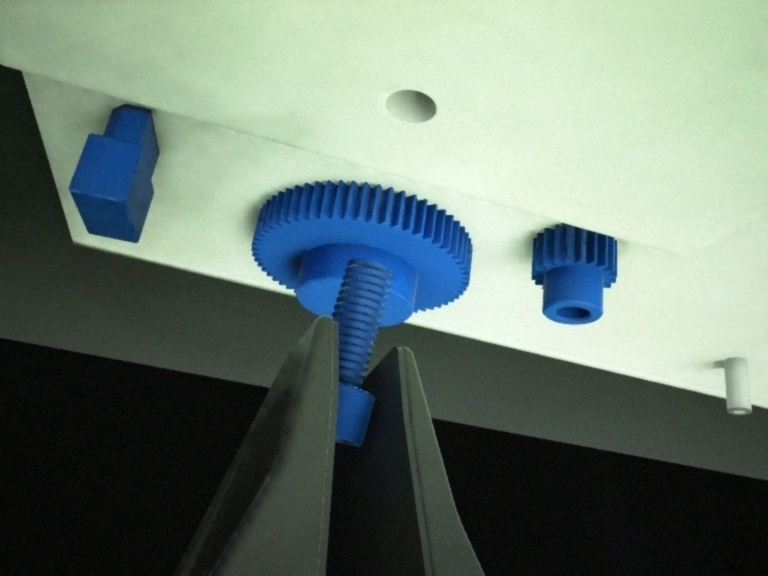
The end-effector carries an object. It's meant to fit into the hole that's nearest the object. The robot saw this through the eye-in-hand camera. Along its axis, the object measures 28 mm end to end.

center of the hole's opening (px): [410, 107]
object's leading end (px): [371, 268]
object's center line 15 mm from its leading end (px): [345, 355]
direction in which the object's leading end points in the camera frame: [0.26, -0.93, 0.27]
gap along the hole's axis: 31.2 mm
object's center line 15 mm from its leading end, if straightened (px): [356, 354]
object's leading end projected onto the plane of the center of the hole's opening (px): [395, 115]
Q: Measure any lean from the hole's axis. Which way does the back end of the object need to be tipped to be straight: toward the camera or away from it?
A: The back end needs to be tipped toward the camera.
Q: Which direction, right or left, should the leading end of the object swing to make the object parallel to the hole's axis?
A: left
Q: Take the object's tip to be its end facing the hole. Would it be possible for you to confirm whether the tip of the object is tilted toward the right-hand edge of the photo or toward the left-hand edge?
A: It is tilted toward the right-hand edge.
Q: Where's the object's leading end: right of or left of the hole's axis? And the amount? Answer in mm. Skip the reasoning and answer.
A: left, 2.4 mm
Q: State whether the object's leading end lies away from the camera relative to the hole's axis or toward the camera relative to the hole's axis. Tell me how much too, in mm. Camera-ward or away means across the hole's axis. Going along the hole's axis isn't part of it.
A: away, 2.8 mm
